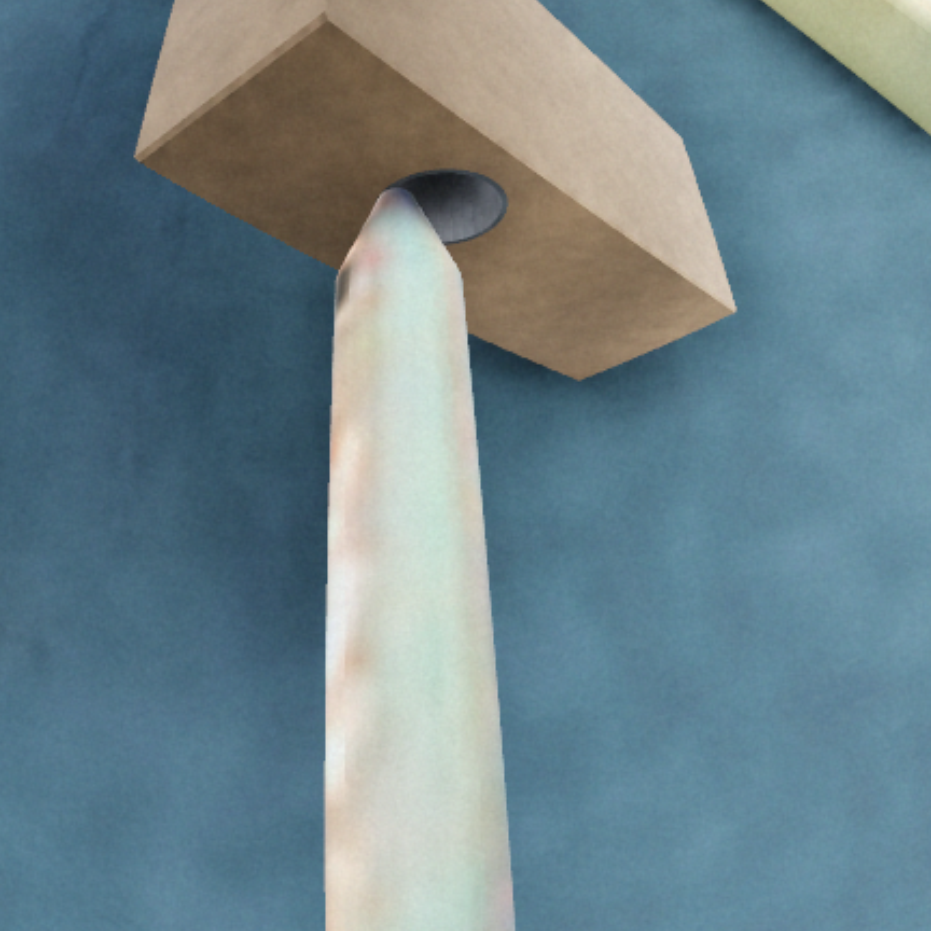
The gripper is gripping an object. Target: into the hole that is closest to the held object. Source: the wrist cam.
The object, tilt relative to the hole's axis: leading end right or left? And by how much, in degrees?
0°
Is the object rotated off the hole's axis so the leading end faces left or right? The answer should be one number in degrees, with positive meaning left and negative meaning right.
0
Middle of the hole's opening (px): [441, 209]
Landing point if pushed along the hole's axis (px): [395, 181]
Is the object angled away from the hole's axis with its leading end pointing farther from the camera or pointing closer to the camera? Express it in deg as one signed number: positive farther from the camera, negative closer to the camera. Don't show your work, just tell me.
6
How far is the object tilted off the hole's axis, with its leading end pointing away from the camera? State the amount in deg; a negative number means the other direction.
6
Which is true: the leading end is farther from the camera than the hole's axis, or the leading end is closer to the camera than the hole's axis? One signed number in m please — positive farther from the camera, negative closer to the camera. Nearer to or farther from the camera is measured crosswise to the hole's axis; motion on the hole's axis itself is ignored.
-0.006
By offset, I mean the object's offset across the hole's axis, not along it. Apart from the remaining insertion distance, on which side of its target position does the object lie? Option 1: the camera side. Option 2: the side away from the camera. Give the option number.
1
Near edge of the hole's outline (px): [440, 173]
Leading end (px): [396, 197]
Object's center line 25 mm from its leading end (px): [402, 412]
